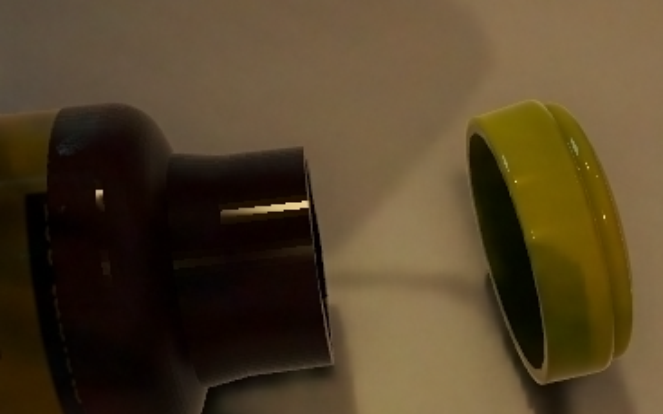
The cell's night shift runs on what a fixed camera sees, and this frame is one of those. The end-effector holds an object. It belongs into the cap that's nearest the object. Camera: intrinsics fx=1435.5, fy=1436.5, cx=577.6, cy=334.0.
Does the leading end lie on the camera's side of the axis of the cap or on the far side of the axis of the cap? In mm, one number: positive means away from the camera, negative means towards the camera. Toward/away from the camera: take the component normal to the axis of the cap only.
+2.2

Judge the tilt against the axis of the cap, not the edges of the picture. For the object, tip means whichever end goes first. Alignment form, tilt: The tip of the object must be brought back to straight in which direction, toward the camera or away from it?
The tip must be brought back 4.3° away from the camera.

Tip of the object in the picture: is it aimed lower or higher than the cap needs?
lower

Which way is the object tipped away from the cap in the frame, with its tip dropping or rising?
dropping

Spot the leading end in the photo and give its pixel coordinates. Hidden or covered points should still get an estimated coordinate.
[318, 255]

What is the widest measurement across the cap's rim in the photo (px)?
246 px

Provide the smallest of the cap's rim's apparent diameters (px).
40 px

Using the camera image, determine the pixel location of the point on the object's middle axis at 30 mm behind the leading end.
[102, 281]

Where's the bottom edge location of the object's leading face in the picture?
[333, 364]

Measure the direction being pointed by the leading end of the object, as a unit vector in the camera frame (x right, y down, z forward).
[0.98, -0.13, 0.13]

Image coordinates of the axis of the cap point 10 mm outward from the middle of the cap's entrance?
[438, 270]

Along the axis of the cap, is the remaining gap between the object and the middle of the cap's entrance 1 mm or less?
No

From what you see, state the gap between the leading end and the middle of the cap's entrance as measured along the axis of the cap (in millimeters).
25.6 mm

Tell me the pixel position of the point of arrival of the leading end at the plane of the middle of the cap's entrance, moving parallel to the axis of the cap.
[490, 210]
